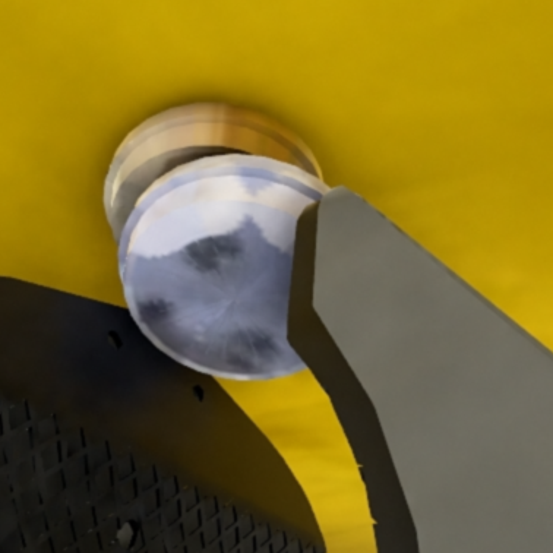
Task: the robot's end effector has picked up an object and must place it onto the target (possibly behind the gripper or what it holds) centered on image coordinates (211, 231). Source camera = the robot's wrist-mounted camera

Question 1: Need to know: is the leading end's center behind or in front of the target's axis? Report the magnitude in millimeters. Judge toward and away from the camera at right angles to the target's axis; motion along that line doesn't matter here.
0 mm
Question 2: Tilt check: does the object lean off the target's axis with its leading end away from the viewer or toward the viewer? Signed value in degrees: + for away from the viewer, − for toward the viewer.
7
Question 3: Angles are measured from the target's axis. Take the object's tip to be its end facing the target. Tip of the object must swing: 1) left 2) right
1
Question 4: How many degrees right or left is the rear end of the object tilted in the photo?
5° left.
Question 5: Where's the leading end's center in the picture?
(243,260)
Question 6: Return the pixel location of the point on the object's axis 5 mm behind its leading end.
(237,289)
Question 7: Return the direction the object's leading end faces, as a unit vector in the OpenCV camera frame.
[0.16, -0.57, 0.80]
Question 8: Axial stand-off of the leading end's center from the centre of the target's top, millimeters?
5 mm
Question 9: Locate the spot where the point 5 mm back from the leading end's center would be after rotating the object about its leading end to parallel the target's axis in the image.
(241,294)
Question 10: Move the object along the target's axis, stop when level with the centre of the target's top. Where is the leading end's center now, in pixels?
(244,231)
